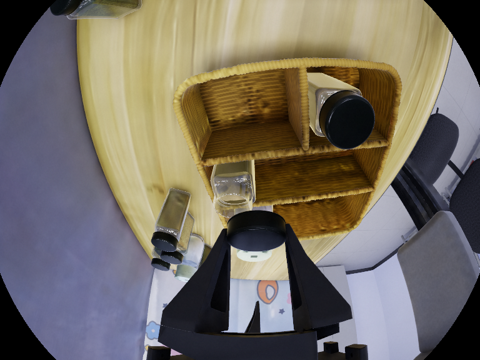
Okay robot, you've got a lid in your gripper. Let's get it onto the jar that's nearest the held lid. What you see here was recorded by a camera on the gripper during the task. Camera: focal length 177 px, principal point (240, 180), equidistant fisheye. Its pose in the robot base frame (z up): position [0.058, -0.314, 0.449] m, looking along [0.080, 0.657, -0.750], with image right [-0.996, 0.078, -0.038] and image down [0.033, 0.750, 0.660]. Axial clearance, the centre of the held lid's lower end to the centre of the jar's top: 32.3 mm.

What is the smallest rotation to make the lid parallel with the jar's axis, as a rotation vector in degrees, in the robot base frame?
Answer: [6, 0, 0]
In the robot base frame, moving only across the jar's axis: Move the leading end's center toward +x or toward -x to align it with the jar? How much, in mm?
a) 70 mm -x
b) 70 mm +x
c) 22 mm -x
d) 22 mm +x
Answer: d
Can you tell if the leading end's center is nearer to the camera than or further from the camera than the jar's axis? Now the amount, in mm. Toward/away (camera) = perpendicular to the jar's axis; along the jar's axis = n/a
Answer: 18 mm nearer
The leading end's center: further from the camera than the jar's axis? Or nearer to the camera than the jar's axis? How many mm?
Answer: 18 mm nearer
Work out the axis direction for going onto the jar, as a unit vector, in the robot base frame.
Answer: [0.00, 0.00, -1.00]
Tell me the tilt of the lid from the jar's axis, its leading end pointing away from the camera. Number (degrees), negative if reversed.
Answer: -6
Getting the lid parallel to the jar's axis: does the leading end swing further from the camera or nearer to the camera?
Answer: further
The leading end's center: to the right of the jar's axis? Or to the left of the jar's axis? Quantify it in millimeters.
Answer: 20 mm right
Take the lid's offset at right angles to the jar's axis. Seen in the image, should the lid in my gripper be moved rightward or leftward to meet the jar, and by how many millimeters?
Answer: Leftward, 20 mm
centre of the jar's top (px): (232, 207)
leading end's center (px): (256, 225)
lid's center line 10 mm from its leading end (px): (256, 237)
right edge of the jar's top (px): (252, 207)
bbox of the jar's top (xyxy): [212, 193, 252, 219]
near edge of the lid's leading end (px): (259, 209)
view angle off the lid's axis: 62°
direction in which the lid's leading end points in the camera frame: [0.03, -0.73, 0.68]
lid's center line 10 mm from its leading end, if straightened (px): (256, 237)
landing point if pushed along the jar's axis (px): (255, 194)
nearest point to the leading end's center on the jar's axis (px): (229, 236)
